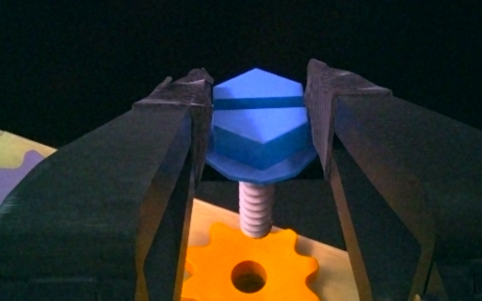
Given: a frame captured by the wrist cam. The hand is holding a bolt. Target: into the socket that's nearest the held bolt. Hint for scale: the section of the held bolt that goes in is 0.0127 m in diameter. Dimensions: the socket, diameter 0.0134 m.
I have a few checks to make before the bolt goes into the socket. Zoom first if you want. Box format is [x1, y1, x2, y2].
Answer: [120, 71, 350, 301]
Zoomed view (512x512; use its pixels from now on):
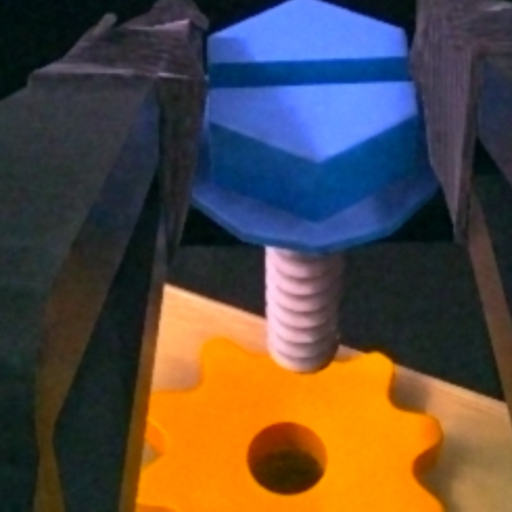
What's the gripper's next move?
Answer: Shift the bolt 1.8 mm left and 3.3 mm to the near side. Then guide it straight in.
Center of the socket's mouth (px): (287, 457)
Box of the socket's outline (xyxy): [247, 421, 327, 494]
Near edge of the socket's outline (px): (285, 494)
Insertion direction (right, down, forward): [-0.01, 0.64, 0.77]
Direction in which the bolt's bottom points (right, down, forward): [0.01, 0.64, 0.77]
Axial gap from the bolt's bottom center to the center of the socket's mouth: 30.5 mm
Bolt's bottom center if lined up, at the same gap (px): (290, 361)
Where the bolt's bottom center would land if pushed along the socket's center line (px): (298, 440)
